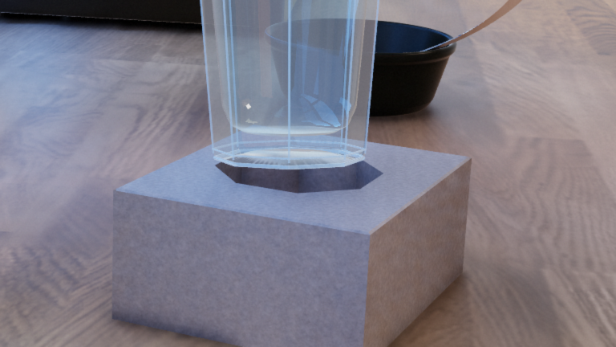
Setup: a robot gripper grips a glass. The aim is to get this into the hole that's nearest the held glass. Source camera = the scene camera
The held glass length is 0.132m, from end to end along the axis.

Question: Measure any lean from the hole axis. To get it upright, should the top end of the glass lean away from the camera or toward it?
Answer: toward
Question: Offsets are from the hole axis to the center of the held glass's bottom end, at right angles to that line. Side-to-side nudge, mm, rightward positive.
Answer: 4 mm
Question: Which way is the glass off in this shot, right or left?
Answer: It's off to the left.
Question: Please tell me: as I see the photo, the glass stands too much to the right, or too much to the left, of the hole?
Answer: Too much to the left
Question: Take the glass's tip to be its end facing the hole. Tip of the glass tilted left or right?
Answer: Right
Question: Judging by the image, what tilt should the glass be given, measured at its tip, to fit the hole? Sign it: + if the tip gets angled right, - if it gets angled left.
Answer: -2.4°
